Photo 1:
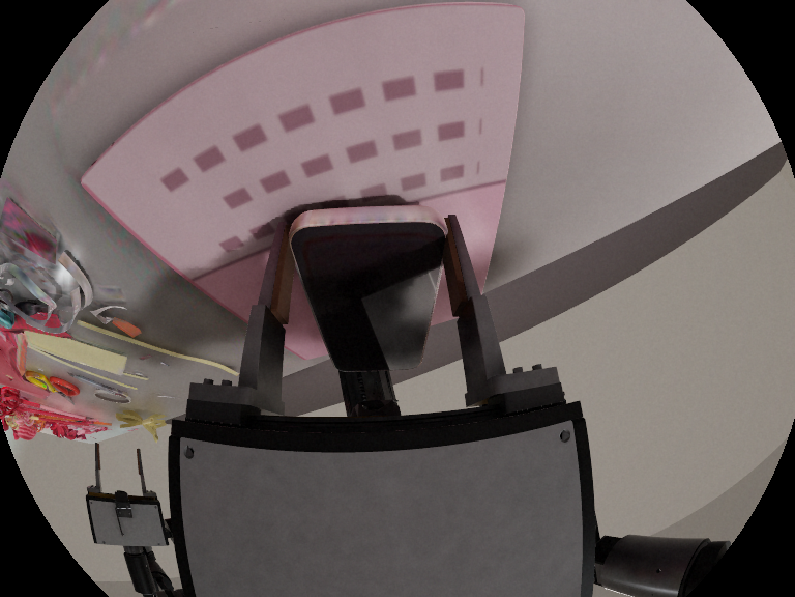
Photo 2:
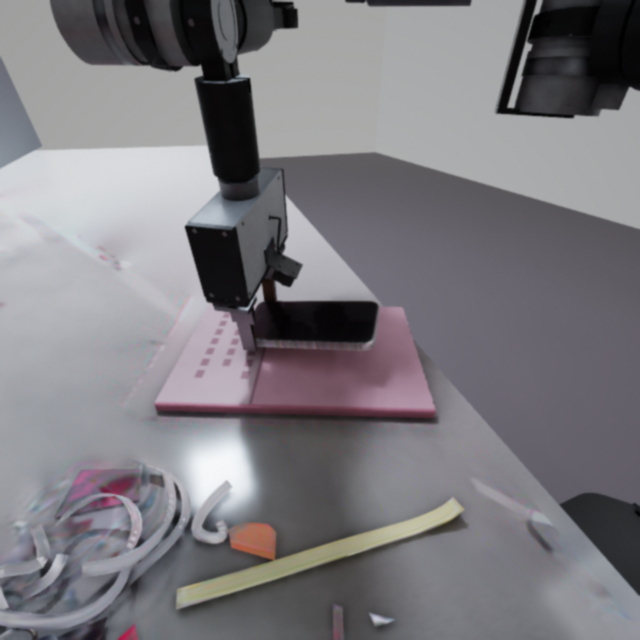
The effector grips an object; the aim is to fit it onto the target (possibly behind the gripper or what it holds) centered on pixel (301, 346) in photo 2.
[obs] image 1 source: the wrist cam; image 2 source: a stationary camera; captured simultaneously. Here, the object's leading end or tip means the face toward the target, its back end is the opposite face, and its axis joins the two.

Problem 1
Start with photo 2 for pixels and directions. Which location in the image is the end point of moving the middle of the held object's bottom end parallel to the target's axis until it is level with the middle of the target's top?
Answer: [311, 343]

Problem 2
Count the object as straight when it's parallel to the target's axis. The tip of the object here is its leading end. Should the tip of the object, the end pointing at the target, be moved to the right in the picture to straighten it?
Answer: No

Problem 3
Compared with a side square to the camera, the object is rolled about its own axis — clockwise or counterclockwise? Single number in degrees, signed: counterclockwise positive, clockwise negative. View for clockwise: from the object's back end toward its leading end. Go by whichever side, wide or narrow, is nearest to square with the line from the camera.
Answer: -22

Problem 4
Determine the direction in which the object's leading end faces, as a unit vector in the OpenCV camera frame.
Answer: [0.16, 0.75, 0.64]

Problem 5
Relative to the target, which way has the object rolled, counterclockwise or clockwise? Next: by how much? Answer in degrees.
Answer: 11° clockwise

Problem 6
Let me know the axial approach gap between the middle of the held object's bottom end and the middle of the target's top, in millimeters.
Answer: 24.8

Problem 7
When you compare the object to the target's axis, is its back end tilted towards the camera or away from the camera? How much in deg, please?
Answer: 8° towards

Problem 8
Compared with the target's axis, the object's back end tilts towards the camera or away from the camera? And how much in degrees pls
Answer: 8° towards

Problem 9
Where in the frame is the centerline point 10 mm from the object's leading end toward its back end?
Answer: [310, 321]

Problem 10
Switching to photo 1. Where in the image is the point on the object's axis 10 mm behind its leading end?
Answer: [373, 319]

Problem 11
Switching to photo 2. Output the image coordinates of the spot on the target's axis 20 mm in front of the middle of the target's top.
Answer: [300, 333]

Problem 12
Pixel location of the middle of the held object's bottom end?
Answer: [311, 327]

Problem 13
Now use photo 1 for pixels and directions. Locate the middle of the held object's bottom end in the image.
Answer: [373, 307]

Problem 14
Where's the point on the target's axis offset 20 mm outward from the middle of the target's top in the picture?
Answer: [357, 294]

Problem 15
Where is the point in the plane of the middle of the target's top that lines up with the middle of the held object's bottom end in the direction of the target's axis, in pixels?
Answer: [366, 276]

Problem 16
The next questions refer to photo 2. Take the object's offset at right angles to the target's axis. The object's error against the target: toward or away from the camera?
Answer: Away

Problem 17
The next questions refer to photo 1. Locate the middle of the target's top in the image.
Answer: [352, 269]

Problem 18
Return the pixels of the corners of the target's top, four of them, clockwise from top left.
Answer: [76, 182], [527, 6], [478, 312], [304, 360]

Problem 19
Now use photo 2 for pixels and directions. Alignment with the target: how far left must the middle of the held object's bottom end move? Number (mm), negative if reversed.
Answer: 13.6

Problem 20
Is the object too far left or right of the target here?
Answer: right

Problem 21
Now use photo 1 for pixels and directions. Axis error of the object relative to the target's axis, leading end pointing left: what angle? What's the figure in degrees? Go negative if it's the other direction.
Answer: -10
